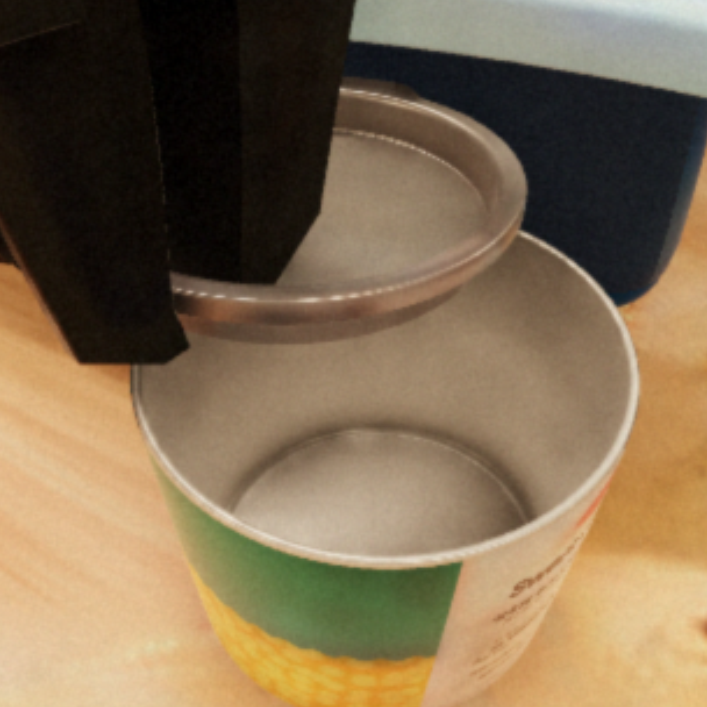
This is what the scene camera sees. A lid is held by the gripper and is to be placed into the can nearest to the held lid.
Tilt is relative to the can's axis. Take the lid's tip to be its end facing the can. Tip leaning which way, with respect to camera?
Toward the camera.
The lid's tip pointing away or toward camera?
toward
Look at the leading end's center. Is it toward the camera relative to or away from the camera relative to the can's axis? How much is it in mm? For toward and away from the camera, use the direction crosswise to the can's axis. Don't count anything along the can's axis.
away, 21.2 mm
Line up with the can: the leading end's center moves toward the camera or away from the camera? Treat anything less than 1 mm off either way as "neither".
toward
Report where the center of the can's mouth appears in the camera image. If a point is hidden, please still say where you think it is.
(386, 336)
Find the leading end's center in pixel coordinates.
(292, 216)
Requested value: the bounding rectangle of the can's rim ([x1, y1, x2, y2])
[140, 206, 630, 553]
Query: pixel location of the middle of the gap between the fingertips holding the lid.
(143, 291)
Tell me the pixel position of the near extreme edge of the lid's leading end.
(284, 347)
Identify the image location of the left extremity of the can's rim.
(143, 342)
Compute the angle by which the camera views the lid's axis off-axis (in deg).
60°
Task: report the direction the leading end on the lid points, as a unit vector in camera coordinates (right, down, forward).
[0.02, 0.85, 0.52]
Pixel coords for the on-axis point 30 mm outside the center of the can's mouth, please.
(390, 93)
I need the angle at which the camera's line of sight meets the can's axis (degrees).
47°
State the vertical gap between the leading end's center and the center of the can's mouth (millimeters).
3.4 mm
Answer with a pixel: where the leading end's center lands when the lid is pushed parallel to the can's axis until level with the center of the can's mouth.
(294, 237)
